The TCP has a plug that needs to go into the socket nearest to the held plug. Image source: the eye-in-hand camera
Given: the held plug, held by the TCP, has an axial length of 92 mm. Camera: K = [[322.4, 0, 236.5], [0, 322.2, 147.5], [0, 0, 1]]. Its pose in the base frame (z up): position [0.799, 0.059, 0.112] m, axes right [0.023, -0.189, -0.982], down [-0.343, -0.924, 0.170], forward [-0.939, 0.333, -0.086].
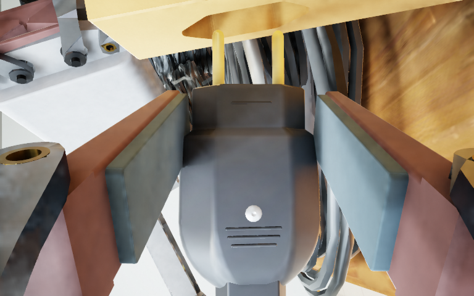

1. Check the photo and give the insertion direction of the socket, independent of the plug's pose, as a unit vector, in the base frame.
[0.34, 0.94, 0.00]
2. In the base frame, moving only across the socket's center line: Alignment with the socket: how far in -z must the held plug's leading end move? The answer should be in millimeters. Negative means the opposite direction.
0
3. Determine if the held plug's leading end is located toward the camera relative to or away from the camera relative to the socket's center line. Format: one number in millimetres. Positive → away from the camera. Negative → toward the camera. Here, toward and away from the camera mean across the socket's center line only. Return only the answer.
0
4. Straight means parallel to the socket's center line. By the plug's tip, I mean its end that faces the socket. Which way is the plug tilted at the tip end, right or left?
Right
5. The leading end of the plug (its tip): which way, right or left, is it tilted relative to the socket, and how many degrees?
Right, 9°
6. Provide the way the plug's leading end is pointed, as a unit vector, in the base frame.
[0.35, 0.92, -0.16]
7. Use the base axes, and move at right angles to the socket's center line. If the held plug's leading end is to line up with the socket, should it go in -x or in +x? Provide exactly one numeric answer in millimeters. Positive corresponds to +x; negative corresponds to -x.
0
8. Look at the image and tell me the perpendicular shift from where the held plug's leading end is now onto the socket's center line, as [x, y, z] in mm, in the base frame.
[-0.4, 0.1, 0.2]
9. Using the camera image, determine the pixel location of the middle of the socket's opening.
[245, 22]
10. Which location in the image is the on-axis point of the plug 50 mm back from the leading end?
[249, 188]
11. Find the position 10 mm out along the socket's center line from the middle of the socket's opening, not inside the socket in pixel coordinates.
[250, 53]
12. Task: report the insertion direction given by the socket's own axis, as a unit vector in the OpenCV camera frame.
[-0.17, -0.99, 0.00]
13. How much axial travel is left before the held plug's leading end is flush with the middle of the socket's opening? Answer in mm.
3 mm
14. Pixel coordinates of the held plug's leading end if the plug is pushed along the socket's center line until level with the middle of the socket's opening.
[246, 21]
